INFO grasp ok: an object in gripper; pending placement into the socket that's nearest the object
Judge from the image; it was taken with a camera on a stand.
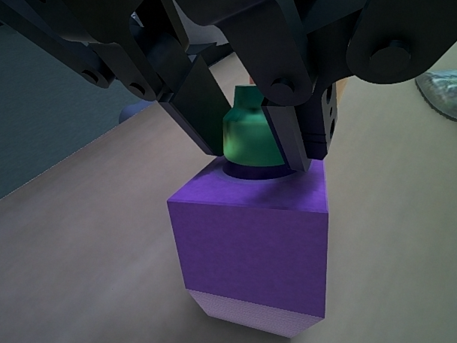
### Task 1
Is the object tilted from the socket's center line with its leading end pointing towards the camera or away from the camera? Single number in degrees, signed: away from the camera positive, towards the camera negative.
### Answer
0.4
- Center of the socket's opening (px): (261, 164)
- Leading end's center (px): (260, 154)
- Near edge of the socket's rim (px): (262, 180)
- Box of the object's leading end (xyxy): [223, 144, 299, 167]
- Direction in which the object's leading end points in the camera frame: [0.05, 0.94, 0.35]
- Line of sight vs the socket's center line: 70.2°
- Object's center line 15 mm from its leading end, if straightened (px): (258, 118)
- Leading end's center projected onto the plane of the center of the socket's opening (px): (261, 164)
